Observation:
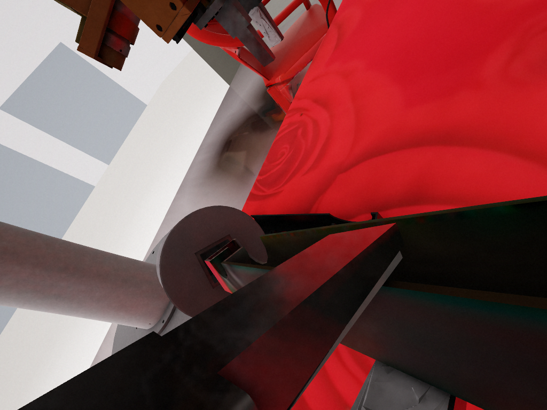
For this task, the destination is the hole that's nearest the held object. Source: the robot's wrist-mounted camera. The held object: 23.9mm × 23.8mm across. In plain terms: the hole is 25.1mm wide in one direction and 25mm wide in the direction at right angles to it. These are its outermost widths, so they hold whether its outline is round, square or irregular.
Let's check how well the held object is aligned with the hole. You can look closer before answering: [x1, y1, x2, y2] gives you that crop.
[160, 190, 290, 320]
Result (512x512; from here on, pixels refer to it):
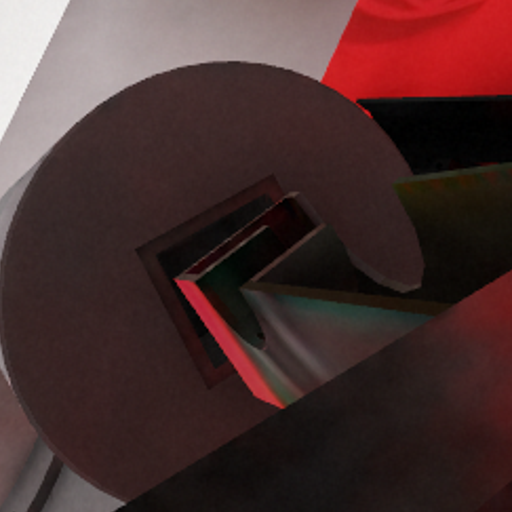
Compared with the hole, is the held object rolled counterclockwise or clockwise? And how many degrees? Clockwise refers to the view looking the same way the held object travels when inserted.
Counterclockwise, 7°
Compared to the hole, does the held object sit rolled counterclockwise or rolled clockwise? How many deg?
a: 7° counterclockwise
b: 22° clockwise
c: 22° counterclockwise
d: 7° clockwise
a
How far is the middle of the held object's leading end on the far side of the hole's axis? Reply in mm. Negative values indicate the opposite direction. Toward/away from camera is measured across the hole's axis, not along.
-2.9
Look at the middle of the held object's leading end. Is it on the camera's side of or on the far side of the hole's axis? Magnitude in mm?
Camera's side, 2.9 mm
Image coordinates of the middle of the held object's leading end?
(272, 291)
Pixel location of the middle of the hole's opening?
(242, 277)
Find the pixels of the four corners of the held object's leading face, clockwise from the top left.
(173, 279), (289, 192), (362, 303), (254, 396)
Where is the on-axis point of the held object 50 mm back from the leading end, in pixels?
(404, 309)
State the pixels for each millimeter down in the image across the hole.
5.2
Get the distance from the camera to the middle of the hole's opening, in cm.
19.3 cm
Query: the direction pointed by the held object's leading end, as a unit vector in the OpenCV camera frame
[-0.49, 0.17, 0.86]
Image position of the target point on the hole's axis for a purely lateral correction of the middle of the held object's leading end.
(290, 281)
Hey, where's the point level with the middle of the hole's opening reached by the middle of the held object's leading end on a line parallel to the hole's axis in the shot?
(226, 286)
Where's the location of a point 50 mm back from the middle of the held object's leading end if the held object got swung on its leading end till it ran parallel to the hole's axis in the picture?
(399, 305)
